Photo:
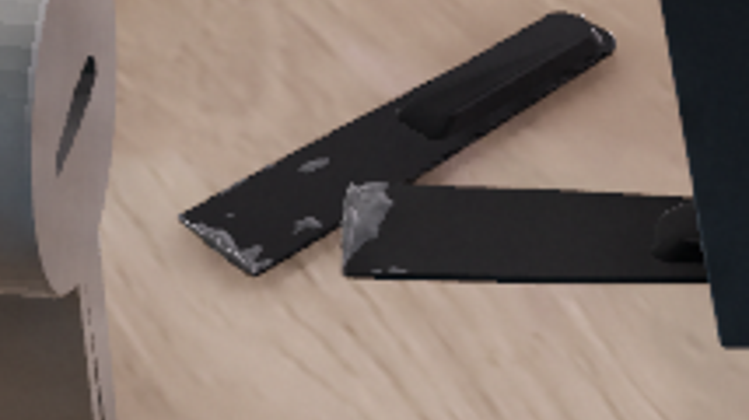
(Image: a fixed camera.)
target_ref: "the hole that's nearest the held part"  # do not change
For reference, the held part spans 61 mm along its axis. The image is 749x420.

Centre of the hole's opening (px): (75, 111)
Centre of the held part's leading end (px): (337, 227)
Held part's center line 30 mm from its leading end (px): (639, 235)
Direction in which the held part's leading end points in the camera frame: [-0.97, -0.02, 0.26]
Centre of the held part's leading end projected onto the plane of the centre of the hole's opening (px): (76, 209)
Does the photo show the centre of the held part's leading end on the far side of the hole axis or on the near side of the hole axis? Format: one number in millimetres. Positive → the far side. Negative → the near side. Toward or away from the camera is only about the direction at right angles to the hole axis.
3.3
